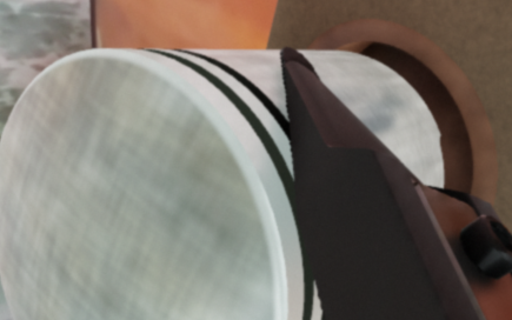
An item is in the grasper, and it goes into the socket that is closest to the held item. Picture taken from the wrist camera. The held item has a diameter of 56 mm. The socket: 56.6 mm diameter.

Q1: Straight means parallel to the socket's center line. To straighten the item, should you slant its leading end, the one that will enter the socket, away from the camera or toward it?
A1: toward
